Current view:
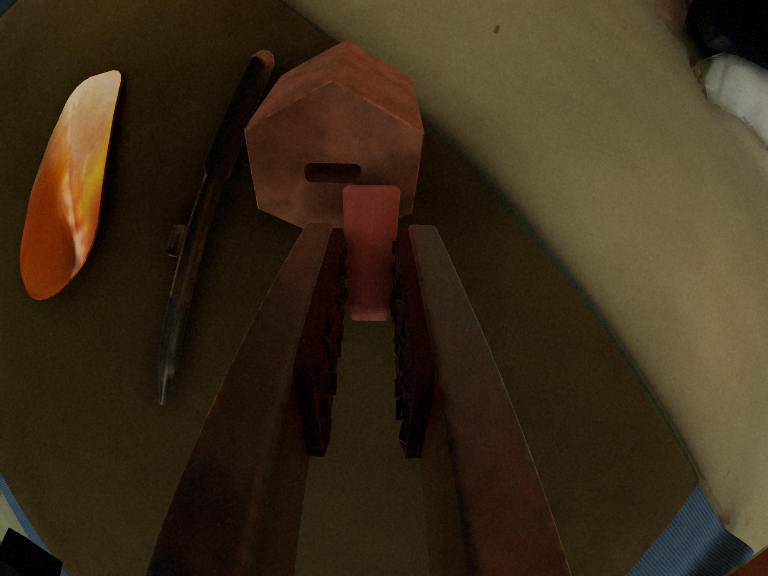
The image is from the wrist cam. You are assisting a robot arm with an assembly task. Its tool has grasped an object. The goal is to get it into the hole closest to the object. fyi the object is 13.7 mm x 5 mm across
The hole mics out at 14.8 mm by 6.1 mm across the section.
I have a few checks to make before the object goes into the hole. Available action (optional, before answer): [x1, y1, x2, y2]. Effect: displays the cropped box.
[240, 130, 490, 380]
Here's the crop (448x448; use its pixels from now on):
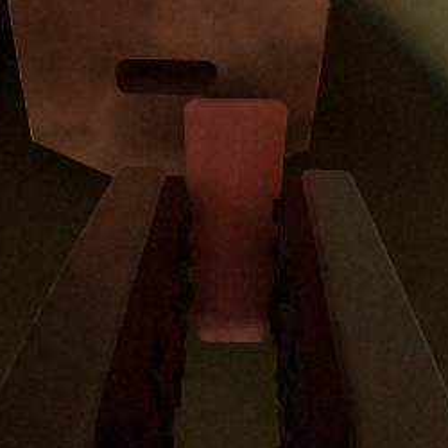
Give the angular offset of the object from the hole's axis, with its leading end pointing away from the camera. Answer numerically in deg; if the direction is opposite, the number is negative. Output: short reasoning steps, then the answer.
If it were straight, the object would be seen about 36° from end-on
It's seen about 44° from end-on
Its back end leans 44 - 36 = 8° away from the camera, so its leading end points towards the camera
Final answer: -8
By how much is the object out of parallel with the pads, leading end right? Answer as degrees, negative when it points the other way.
-1
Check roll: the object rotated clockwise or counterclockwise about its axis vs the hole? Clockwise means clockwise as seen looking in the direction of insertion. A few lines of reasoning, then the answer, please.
Across its leading end, its midline runs from x=184, y=107 to x=286, y=108
Matched to the hole, that would run from x=184, y=105 to x=286, y=110
So it's rolled about 2° counterclockwise
Final answer: Counterclockwise
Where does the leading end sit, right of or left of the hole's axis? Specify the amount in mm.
10.1 mm right
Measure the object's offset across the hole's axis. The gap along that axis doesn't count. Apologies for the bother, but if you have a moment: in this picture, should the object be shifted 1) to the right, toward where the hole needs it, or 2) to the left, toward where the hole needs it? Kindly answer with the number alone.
2
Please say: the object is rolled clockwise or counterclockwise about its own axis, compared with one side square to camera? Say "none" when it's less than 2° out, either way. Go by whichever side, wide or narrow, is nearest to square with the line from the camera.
none
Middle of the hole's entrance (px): x=166, y=77
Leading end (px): x=235, y=107
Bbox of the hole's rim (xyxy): [115, 58, 217, 95]
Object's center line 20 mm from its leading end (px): x=233, y=227
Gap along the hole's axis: 7.8 mm
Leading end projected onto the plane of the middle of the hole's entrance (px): x=236, y=76
